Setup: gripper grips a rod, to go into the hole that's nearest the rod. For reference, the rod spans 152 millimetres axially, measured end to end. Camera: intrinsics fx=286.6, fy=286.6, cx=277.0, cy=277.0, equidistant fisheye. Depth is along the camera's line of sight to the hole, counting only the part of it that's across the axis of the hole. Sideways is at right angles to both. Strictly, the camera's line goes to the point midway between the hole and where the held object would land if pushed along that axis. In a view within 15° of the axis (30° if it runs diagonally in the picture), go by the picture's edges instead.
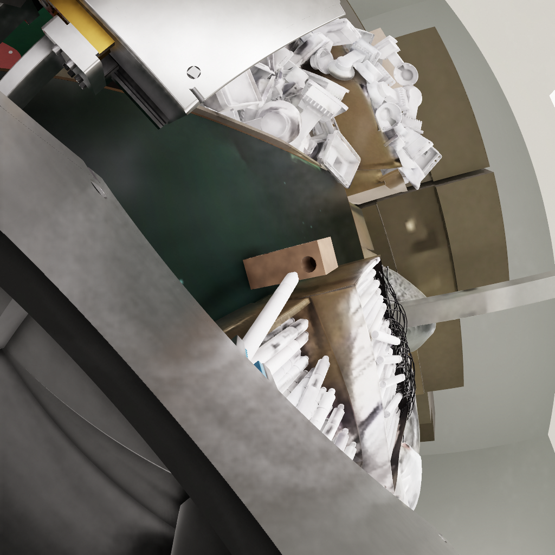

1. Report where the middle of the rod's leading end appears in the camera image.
[294, 274]
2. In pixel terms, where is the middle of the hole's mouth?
[308, 264]
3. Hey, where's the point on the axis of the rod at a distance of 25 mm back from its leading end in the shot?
[286, 287]
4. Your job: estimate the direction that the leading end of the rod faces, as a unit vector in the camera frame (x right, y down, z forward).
[0.32, -0.43, 0.85]
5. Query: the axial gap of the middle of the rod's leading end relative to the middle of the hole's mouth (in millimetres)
24
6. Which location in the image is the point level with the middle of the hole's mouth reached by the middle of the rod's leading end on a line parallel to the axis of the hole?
[305, 269]
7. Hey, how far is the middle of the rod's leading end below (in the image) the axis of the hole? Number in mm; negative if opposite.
3
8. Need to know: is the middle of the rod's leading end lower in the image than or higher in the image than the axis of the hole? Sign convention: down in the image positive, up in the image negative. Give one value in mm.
3
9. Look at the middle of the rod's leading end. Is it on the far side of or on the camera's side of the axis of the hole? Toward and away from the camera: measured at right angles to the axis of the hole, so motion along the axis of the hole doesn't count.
far side
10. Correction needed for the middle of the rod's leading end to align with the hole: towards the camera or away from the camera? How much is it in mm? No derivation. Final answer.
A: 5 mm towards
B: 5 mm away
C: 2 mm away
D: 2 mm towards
A
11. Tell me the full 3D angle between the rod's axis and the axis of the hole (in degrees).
15
